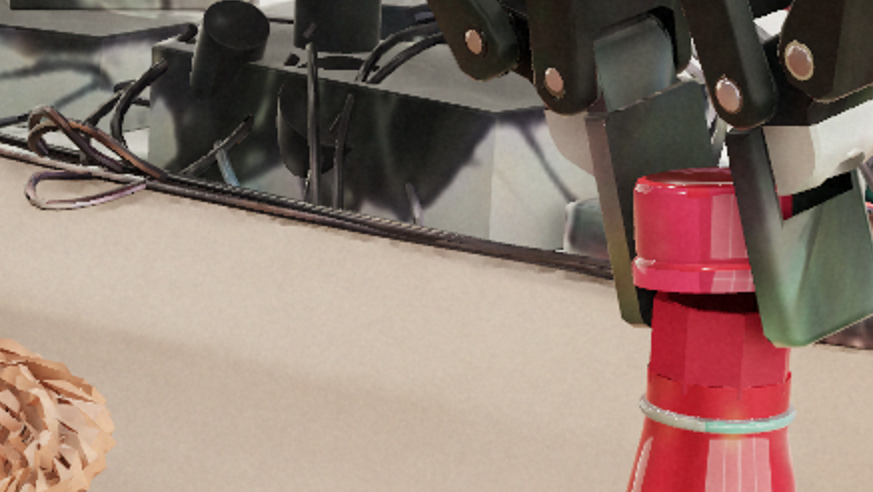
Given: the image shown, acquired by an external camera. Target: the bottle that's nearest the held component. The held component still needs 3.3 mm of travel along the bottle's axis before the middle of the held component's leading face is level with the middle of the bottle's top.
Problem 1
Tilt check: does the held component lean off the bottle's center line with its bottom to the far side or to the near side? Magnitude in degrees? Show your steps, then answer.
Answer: Bottom at (721, 280)
10 mm back along its center line: (720, 220)
If it were straight, that would be at (725, 221)
The difference has a component of 1.1 px to the far side
At about 1.26 px/mm, that's 1.1 / 1.26 = 0.9 mm
Its upper end leans asin(0.9 / 10) = 5° that way, so its bottom points to the near side
Answer: near side, 5°
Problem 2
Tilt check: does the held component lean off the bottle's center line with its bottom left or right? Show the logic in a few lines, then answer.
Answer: Bottom at (721, 280)
10 mm back along its center line: (720, 220)
If it were straight, that would be at (725, 221)
The difference has a component of 5.3 px left
At about 6.08 px/mm, that's 5.3 / 6.08 = 0.9 mm
Its upper end leans asin(0.9 / 10) = 5° that way, so its bottom points right
Answer: right
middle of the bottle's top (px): (724, 297)
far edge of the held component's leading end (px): (723, 268)
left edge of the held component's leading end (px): (633, 282)
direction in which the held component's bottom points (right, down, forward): [0.03, 0.99, 0.13]
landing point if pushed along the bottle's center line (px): (720, 299)
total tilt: 7°
